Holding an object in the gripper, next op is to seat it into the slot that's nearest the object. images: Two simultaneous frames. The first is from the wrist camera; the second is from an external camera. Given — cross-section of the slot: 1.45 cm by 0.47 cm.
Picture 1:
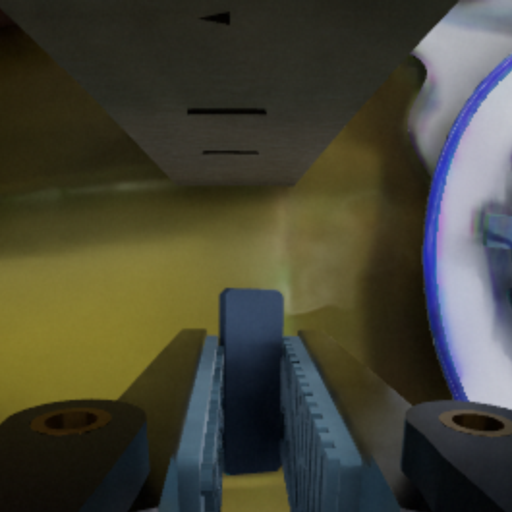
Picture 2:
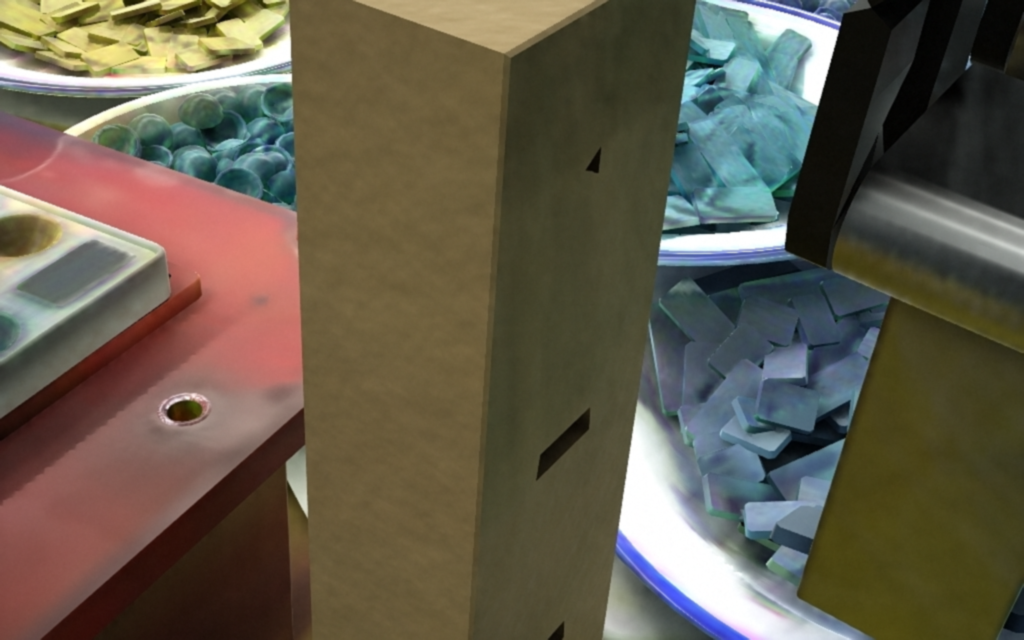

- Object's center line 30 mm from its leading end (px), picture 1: (252, 451)
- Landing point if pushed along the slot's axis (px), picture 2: (582, 424)
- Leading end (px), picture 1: (252, 288)
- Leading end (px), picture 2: (784, 520)
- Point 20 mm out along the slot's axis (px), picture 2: (685, 501)
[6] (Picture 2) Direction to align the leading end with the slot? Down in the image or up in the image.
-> Down
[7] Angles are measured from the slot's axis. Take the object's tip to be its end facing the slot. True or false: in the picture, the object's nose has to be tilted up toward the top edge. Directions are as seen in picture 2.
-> True
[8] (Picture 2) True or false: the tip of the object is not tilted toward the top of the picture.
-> True
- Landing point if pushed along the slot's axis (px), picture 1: (255, 111)
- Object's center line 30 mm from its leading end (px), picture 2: (1003, 600)
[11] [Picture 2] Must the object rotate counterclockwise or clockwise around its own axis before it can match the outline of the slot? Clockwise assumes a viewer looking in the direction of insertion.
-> Counterclockwise
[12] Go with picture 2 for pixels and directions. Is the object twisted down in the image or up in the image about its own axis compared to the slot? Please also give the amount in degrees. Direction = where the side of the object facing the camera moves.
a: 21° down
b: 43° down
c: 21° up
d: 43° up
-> c
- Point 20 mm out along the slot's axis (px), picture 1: (225, 218)
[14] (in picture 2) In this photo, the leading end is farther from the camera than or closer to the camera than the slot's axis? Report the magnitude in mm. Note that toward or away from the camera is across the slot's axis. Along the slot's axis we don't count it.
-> Farther, 4 mm
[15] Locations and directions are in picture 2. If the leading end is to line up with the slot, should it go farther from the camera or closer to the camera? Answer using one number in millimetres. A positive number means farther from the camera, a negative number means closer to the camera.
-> -4
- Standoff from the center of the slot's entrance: 33 mm
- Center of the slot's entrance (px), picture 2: (564, 442)
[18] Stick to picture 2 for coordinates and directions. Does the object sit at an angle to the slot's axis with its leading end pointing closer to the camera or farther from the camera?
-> Farther
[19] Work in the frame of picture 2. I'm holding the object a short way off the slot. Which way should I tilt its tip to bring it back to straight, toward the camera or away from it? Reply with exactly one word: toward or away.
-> toward
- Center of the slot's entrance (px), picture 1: (226, 111)
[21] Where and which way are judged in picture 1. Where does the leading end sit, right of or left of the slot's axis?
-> Right
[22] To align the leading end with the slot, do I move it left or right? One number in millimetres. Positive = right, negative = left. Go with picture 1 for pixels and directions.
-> -5
